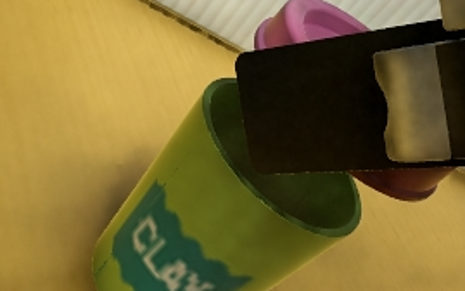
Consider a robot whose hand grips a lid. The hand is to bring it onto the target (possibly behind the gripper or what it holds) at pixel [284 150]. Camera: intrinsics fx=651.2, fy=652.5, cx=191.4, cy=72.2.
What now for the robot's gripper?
Shift the lid 2.1 mm toward the top of the picture. Then slide it straight on.
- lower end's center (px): [345, 104]
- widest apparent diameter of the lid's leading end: 240 px
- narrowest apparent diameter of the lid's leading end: 87 px
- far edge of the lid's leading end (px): [370, 78]
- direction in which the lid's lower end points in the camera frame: [-0.57, 0.67, 0.47]
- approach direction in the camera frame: [-0.57, 0.68, 0.46]
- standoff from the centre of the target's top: 17.5 mm
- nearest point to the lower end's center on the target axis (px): [337, 97]
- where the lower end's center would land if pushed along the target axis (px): [292, 156]
